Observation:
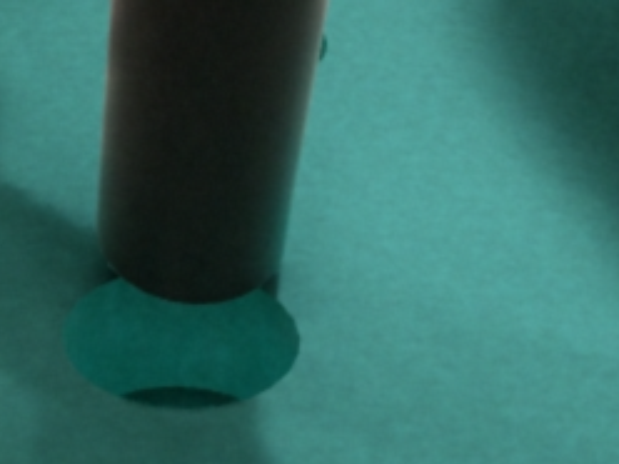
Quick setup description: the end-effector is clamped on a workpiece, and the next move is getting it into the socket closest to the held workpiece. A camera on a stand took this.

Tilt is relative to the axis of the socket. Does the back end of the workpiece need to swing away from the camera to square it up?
Yes

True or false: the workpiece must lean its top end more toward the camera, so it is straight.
False

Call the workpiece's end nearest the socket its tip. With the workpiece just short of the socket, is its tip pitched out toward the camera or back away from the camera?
Back away from the camera

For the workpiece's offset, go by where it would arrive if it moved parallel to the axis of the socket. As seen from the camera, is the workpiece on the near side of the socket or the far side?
far

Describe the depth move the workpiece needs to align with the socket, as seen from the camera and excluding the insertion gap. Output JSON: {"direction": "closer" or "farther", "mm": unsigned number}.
{"direction": "closer", "mm": 14}

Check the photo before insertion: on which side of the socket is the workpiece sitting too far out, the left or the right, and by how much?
The right, 1 mm

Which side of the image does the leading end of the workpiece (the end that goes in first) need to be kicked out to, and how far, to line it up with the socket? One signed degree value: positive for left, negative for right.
-4°

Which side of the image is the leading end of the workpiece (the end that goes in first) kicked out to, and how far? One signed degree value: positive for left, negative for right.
4°

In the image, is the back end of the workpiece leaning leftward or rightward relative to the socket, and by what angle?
Rightward, 4°
